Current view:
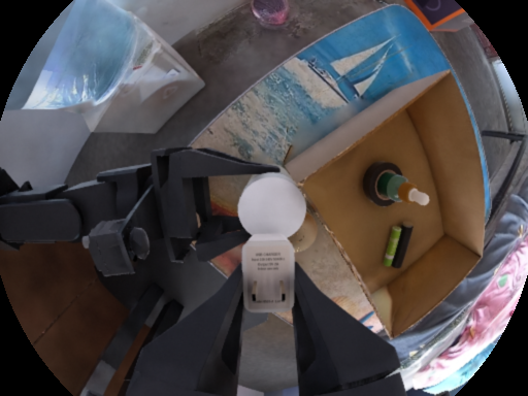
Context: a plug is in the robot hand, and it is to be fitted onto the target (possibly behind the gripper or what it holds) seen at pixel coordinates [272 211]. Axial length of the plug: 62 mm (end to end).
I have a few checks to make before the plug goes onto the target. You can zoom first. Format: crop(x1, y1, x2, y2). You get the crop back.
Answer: crop(200, 130, 440, 370)
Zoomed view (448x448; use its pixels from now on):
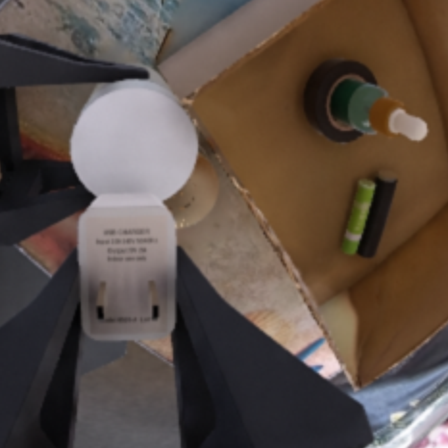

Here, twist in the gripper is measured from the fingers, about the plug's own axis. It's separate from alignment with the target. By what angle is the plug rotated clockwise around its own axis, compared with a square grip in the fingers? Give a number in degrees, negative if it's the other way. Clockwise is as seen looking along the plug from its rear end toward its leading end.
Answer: -1

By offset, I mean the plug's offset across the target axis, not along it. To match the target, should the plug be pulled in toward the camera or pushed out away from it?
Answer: Pulled in

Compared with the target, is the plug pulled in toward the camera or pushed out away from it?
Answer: Pushed out

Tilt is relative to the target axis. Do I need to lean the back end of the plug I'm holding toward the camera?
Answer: No.

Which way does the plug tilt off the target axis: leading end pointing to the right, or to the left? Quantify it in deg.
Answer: left, 1°
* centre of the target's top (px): [134, 151]
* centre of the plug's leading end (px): [127, 241]
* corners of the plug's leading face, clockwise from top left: [93, 193], [159, 192], [160, 286], [96, 287]
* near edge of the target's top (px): [133, 87]
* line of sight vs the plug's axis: 12°
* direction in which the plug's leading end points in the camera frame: [0.02, 0.11, 0.99]
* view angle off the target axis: 20°
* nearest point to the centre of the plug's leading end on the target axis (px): [135, 162]
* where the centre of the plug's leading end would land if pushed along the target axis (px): [127, 226]
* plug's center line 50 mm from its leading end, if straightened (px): [127, 336]
